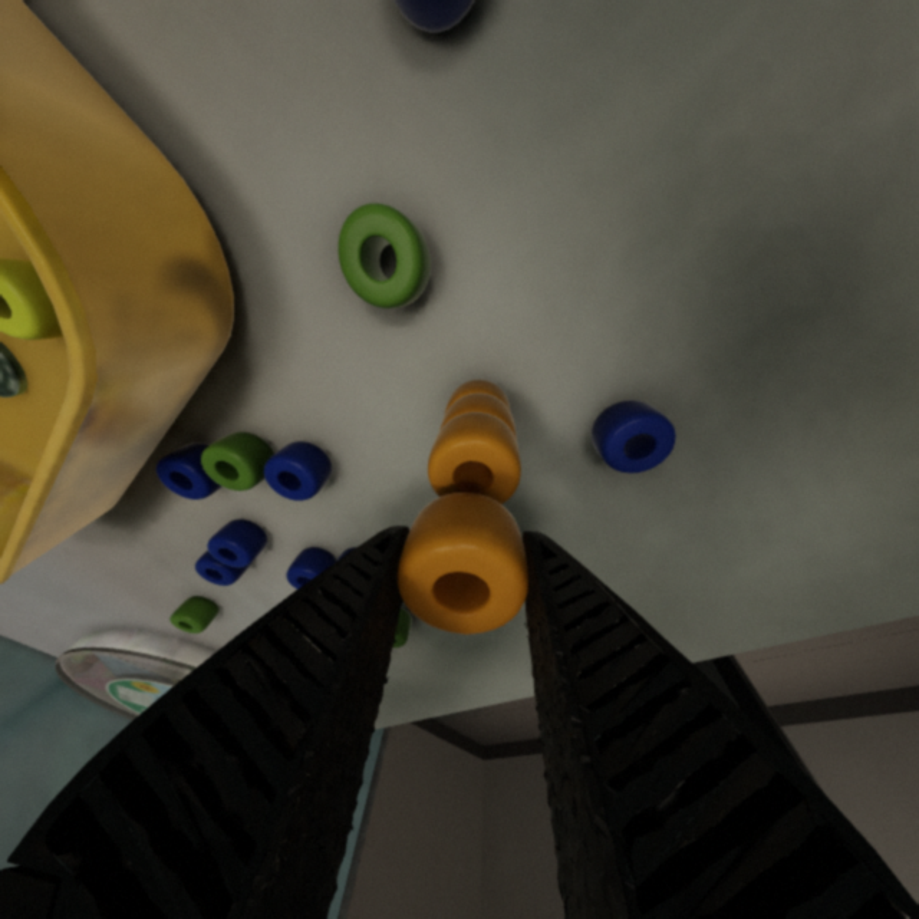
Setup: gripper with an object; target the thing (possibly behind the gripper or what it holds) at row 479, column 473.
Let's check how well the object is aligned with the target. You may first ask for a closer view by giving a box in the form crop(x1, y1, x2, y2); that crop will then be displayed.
crop(330, 320, 630, 620)
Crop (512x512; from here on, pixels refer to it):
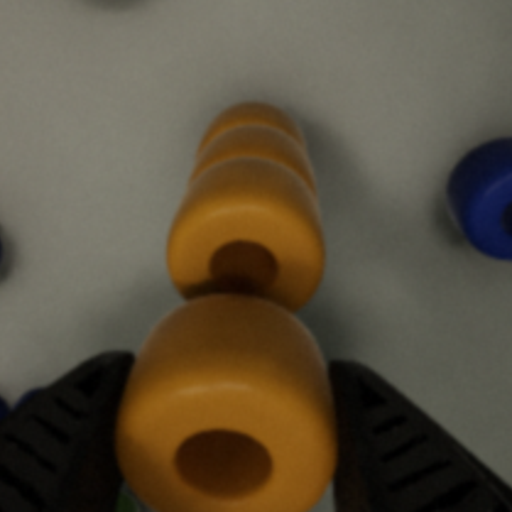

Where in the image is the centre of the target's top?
[243, 271]

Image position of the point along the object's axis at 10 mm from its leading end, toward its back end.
[227, 411]

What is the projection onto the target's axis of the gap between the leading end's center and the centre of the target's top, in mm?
12.9

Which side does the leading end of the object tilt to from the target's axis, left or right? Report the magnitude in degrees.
1° left

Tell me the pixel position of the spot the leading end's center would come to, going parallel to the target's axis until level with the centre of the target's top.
[237, 308]

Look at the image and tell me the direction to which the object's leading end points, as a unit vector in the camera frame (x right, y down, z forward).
[0.07, -0.41, 0.91]

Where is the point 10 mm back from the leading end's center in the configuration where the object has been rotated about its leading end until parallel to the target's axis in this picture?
[225, 417]

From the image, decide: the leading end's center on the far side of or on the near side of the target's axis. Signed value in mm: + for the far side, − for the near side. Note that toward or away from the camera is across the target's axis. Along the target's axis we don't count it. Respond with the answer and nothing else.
8.2

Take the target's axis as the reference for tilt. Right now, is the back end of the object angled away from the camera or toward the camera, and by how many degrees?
Toward the camera, 7 degrees

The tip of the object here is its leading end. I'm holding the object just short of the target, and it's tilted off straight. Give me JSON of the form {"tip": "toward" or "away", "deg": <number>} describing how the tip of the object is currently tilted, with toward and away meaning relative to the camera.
{"tip": "away", "deg": 7}

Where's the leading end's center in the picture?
[231, 363]

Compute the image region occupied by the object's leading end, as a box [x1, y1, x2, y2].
[146, 288, 318, 427]
